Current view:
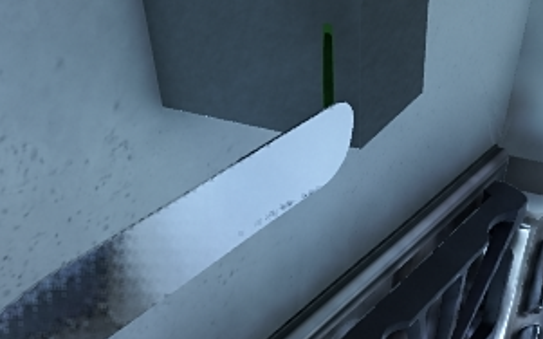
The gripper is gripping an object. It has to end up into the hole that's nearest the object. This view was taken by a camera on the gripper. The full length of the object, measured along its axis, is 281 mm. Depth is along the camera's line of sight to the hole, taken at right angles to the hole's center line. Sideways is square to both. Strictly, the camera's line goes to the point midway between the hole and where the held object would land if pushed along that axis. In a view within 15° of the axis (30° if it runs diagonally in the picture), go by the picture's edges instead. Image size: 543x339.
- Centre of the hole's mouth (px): (327, 78)
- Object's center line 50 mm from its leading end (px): (238, 205)
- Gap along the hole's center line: 0.0109 m
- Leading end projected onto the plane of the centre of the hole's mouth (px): (369, 115)

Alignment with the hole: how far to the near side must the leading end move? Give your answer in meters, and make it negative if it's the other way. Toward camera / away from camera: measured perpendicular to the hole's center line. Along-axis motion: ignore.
-0.0009

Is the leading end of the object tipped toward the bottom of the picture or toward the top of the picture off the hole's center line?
Down

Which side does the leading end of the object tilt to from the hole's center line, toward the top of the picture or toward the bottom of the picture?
Down
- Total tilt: 5.8°
